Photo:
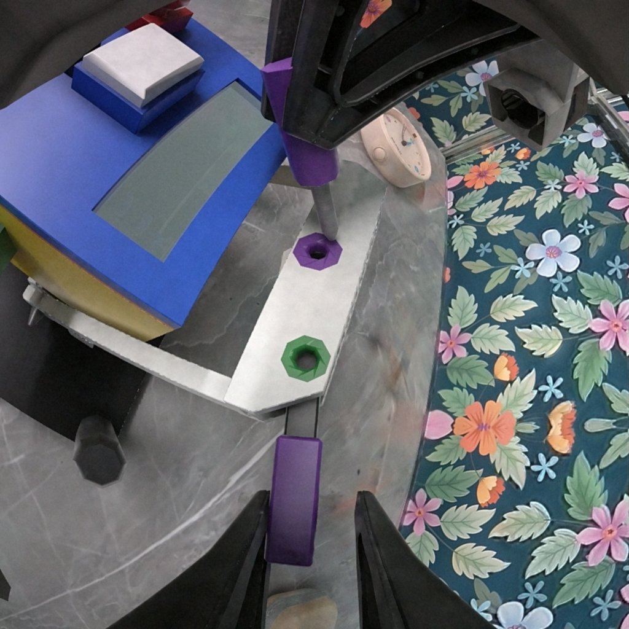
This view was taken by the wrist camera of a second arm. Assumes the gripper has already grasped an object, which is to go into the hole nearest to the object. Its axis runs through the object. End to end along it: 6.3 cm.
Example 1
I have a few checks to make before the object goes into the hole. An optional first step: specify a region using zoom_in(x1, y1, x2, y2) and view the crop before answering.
zoom_in(290, 170, 390, 270)
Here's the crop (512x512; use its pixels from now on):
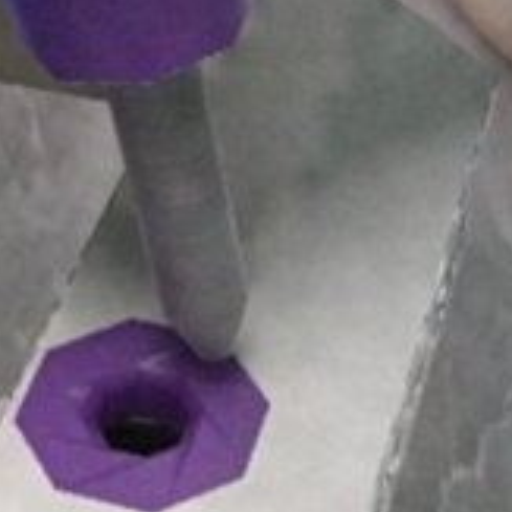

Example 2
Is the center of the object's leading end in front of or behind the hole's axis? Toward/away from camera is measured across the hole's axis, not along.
Behind

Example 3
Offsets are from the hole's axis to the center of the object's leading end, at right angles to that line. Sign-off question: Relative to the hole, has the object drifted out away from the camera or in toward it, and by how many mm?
Out away from the camera, 2.4 mm

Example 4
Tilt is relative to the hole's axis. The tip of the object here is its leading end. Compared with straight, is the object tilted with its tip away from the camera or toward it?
It's tilted with its tip toward the camera.
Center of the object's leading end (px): (216, 349)
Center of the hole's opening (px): (142, 411)
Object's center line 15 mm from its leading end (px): (179, 188)
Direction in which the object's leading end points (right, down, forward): [0.20, 0.50, 0.84]
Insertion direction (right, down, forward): [0.02, 0.47, 0.88]
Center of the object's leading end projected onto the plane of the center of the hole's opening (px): (214, 387)
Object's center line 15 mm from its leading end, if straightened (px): (222, 192)
